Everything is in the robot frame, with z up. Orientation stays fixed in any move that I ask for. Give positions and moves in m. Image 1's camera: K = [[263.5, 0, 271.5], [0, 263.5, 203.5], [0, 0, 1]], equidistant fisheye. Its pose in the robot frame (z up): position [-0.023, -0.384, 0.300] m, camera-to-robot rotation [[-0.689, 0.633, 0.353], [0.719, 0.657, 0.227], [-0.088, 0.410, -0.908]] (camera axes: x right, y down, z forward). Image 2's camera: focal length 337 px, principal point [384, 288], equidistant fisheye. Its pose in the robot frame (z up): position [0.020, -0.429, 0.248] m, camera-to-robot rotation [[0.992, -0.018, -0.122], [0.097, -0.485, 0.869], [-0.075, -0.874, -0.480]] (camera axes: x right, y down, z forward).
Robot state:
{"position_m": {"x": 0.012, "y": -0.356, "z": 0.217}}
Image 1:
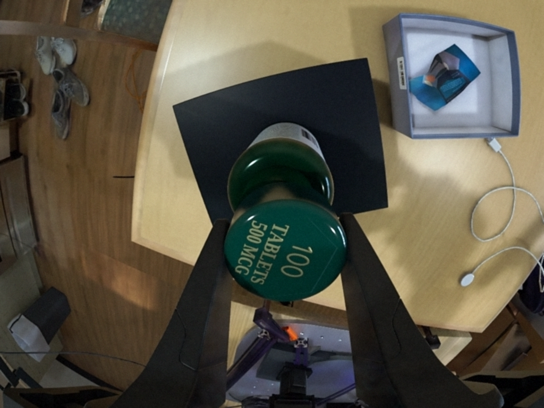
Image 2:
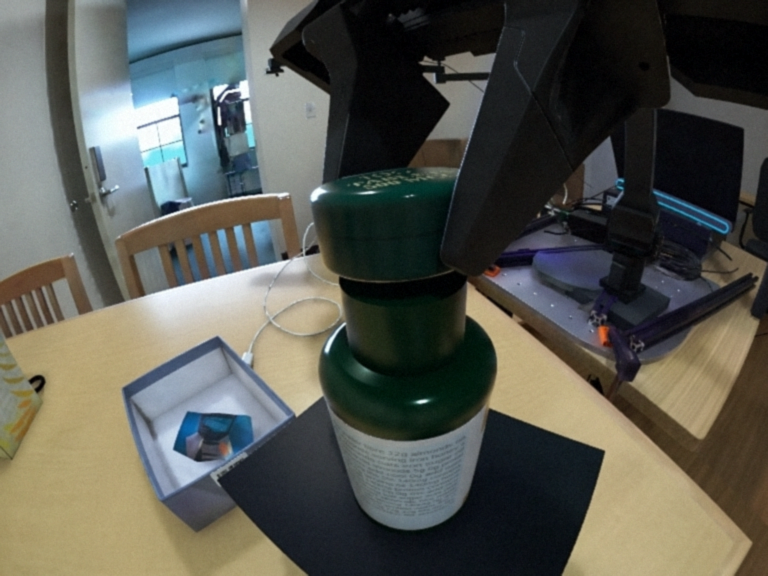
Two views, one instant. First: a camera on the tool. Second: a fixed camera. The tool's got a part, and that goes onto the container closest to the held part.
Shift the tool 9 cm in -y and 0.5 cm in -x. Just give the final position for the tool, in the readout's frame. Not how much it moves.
{"x": 0.007, "y": -0.446, "z": 0.217}
